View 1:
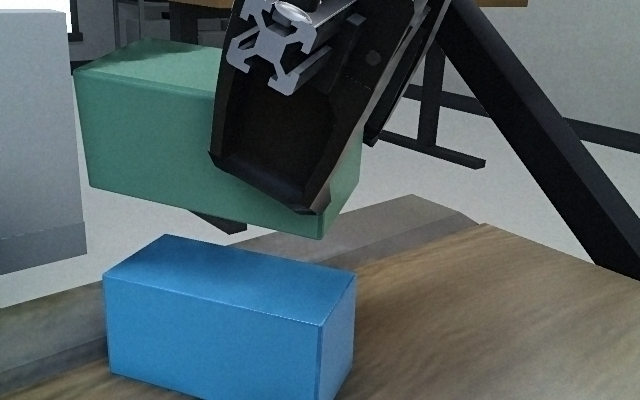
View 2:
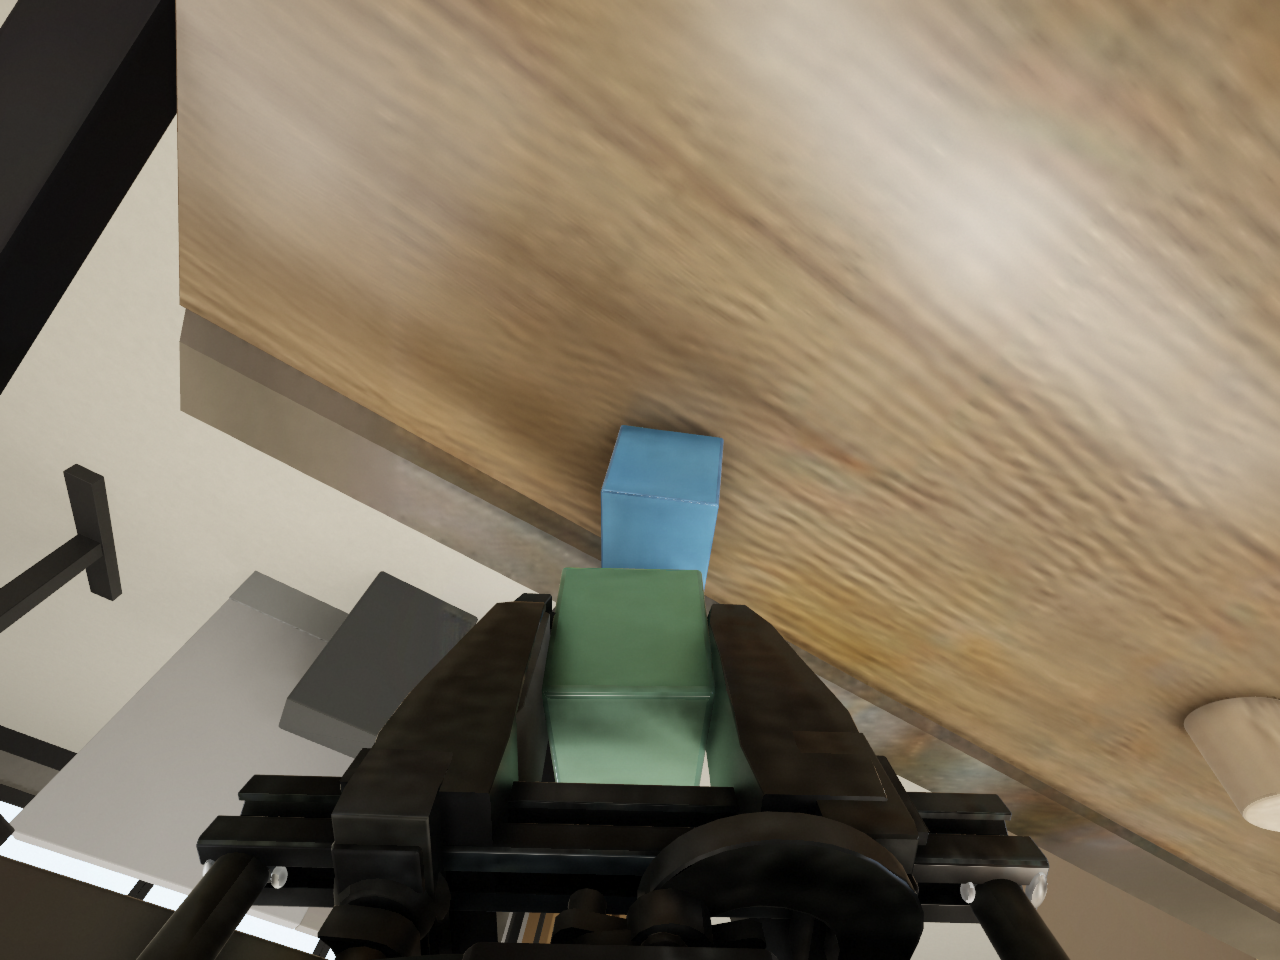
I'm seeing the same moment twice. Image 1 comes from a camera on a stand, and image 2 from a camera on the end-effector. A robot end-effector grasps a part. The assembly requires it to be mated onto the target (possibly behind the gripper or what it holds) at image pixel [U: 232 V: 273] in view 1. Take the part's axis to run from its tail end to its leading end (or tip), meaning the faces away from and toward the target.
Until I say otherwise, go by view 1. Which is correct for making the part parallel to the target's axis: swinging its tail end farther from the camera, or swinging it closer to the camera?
Farther
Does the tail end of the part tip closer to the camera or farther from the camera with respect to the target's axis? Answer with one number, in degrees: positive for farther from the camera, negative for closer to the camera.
-10
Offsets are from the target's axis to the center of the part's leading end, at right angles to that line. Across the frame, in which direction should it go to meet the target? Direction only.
right
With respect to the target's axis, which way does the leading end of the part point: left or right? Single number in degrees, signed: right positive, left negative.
1
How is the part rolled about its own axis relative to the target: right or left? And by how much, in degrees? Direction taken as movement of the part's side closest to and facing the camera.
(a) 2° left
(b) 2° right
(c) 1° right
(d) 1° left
b
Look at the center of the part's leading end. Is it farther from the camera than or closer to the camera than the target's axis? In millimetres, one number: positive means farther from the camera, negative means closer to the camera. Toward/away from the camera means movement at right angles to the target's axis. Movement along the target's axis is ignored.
2.6
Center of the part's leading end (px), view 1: (227, 185)
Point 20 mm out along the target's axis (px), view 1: (232, 201)
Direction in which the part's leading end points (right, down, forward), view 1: [-0.05, 0.86, 0.50]
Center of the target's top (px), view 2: (652, 578)
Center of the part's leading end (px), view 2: (631, 654)
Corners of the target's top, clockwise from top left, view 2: (599, 487), (721, 505), (694, 649), (600, 633)
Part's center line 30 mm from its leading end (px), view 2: (628, 781)
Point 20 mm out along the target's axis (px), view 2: (640, 639)
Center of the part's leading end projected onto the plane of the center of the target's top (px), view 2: (646, 583)
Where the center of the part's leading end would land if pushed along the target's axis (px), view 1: (227, 268)
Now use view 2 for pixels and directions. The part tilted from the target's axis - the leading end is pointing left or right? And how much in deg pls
Left, 9°
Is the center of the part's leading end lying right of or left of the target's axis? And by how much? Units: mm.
Left, 1.5 mm
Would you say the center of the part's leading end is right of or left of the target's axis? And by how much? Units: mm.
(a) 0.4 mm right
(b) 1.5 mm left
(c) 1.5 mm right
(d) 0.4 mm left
b
